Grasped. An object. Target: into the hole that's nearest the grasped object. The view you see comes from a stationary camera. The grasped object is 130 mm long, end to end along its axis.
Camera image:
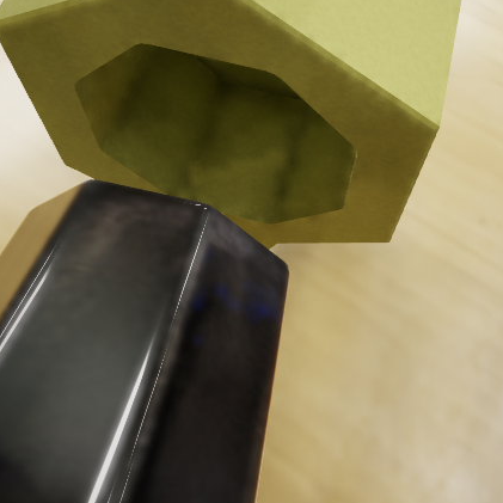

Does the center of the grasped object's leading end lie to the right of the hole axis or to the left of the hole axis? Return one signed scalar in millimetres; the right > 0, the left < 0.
-2.1
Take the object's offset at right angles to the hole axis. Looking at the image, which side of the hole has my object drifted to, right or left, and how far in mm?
Left, 2.1 mm
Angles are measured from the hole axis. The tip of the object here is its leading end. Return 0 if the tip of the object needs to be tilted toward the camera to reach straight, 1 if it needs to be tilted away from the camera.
0
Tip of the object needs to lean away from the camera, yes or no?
No
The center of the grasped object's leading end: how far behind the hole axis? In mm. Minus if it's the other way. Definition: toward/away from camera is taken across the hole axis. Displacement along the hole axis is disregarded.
5.4
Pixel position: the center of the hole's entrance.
(217, 150)
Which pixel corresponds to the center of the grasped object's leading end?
(165, 261)
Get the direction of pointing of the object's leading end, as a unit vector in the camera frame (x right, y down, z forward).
[0.20, -0.81, 0.55]
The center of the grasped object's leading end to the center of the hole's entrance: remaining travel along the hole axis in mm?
25.0 mm
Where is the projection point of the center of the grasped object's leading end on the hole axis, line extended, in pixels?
(179, 256)
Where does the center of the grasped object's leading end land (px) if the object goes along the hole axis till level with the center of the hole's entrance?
(203, 158)
